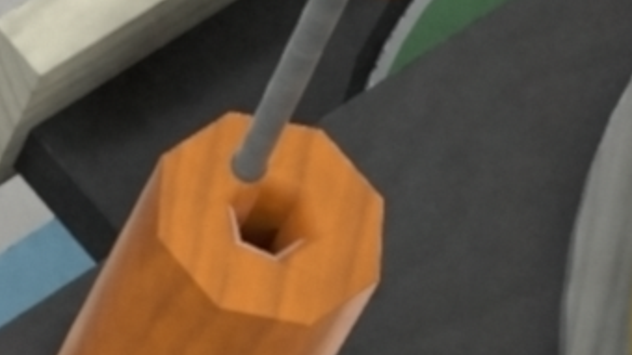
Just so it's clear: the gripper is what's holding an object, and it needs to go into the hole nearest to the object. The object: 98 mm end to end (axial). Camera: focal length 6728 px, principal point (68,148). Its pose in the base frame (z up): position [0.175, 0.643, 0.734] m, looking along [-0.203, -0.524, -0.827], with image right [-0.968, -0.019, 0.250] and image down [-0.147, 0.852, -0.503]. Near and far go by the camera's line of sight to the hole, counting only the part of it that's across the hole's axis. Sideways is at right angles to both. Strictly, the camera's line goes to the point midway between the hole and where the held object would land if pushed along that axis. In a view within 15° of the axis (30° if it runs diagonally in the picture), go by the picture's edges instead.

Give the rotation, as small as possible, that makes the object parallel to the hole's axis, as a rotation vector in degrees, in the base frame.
[4, -3, 0]

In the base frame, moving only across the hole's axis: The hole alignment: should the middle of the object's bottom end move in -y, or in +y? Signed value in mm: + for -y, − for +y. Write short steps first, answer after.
Move right ≈ 4.1 mm, along [-0.91, 0.41, 0.00]
Move away from the camera ≈ 7.0 mm, along [-0.41, -0.91, 0.00]
y: 4.1 × 0.41 + 7.0 × -0.91 = -4.7 mm
Answer: 4.7

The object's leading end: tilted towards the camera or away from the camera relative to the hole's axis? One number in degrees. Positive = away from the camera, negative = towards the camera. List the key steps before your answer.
If it were straight, the object would be seen about 35° from end-on
It's seen about 30° from end-on
Its top leans 35 - 30 = 5° towards the camera, so its leading end points away from the camera
Answer: 5

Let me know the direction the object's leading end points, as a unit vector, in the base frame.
[-0.06, -0.07, -1.00]

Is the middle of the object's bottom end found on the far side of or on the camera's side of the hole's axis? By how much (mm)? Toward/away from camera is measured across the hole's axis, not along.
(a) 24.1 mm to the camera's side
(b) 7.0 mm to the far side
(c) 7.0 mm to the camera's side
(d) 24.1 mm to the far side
c

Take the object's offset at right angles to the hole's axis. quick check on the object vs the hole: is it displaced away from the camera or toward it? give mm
toward the camera, 7.0 mm

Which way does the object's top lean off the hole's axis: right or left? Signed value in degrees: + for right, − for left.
-1

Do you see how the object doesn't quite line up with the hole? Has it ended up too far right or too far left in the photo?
It's ended up too far left.

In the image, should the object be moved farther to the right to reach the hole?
Yes
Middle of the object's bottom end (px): (244,173)
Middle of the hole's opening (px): (270,217)
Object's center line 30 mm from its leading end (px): (318,21)
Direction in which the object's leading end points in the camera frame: [-0.19, 0.45, 0.87]
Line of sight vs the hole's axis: 34°
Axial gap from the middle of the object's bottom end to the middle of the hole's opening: 14.6 mm
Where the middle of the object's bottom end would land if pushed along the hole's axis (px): (203,250)
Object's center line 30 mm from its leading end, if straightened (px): (336,4)
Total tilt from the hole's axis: 5°
